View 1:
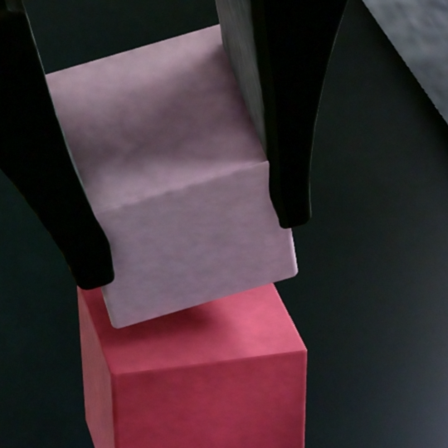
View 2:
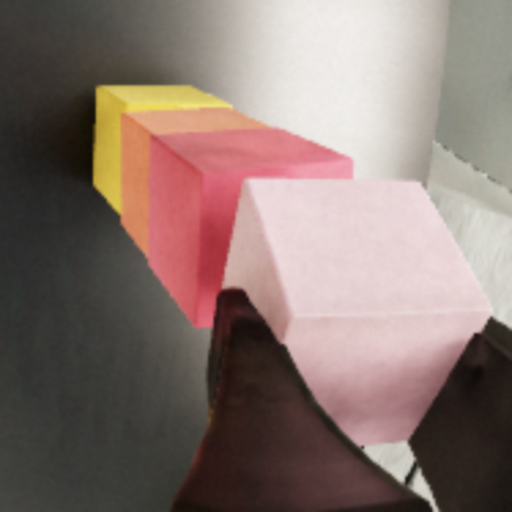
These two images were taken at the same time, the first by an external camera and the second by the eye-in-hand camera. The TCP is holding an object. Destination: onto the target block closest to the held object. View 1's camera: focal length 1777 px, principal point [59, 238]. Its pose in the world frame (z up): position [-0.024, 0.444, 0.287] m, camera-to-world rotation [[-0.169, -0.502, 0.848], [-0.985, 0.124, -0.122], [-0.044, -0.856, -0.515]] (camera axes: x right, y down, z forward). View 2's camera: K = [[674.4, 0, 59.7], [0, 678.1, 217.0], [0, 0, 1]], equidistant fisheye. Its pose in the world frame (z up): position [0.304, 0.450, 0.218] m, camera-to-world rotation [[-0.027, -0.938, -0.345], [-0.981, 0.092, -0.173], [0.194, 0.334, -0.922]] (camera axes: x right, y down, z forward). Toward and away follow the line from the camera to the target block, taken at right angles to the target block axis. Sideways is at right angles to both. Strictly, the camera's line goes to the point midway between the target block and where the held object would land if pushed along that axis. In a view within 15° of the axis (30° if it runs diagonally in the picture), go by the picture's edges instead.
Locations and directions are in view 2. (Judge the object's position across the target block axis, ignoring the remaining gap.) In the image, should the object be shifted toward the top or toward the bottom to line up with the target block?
Toward the bottom
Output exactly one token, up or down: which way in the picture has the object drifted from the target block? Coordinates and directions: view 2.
up
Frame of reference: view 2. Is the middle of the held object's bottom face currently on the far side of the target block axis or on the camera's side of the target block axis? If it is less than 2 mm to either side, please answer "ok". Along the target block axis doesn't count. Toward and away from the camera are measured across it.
camera's side
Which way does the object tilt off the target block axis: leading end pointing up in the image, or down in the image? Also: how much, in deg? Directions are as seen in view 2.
22 degrees up
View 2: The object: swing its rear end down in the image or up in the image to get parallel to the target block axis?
up
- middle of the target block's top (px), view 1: [187, 309]
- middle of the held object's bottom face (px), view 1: [182, 233]
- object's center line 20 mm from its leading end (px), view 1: [166, 164]
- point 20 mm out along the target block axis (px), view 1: [186, 217]
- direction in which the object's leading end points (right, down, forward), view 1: [0.20, 0.61, 0.76]
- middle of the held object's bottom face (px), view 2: [314, 251]
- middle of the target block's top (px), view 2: [277, 245]
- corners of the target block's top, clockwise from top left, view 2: [202, 169], [357, 158], [338, 307], [193, 332]
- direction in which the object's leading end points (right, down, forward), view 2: [0.02, -0.62, 0.79]
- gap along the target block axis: 14.2 mm
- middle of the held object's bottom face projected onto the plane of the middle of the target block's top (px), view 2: [280, 226]
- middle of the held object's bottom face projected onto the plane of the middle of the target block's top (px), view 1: [183, 297]
